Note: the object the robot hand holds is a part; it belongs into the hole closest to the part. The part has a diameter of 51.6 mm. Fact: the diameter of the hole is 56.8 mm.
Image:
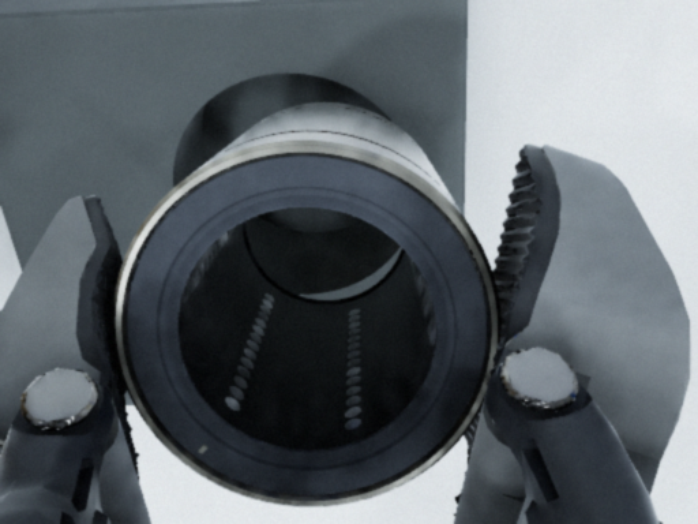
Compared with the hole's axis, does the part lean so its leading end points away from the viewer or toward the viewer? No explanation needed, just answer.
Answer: Away
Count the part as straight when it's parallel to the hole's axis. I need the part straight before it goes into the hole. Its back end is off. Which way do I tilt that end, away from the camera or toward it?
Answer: Away from the camera.
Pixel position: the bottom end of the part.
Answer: [326, 222]
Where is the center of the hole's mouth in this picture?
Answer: [294, 192]
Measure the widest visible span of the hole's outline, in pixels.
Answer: 246
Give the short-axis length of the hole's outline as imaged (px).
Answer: 218
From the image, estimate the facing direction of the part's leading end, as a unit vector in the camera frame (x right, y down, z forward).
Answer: [0.01, -0.26, 0.96]
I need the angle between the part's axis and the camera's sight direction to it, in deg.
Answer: 13
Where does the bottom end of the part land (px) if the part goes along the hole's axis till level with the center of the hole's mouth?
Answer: [331, 194]
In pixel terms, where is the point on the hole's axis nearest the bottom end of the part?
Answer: [287, 220]
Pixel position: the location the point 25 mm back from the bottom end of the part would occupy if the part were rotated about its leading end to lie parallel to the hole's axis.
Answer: [315, 286]
